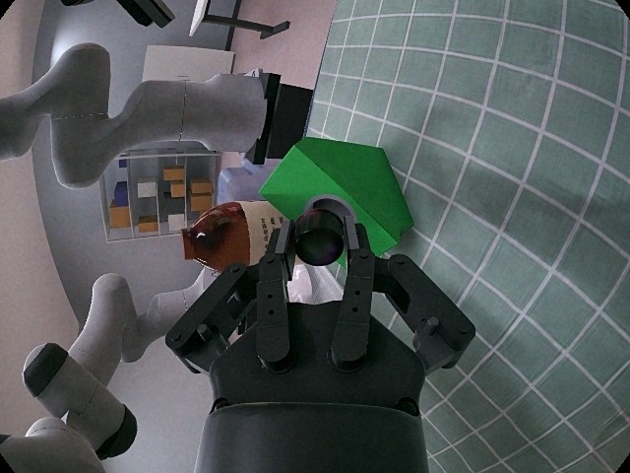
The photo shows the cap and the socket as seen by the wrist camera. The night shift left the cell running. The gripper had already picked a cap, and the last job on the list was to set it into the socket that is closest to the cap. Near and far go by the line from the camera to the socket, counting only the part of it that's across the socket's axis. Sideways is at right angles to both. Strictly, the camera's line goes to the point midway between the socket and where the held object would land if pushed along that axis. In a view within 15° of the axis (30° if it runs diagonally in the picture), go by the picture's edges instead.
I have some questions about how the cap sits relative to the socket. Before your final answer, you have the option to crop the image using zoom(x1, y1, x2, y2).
zoom(270, 160, 390, 280)
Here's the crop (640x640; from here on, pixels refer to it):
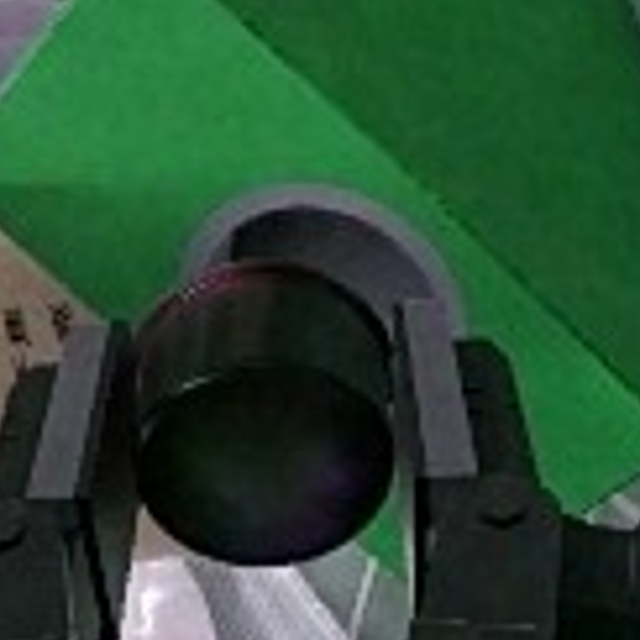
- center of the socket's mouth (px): [319, 319]
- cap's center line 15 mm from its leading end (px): [263, 445]
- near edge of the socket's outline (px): [372, 225]
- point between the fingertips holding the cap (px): [262, 399]
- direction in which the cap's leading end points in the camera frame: [0.01, -0.59, 0.80]
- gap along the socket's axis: 24.1 mm
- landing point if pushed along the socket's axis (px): [315, 279]
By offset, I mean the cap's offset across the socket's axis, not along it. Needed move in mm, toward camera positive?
-5.6 mm
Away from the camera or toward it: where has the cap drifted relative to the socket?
Toward it
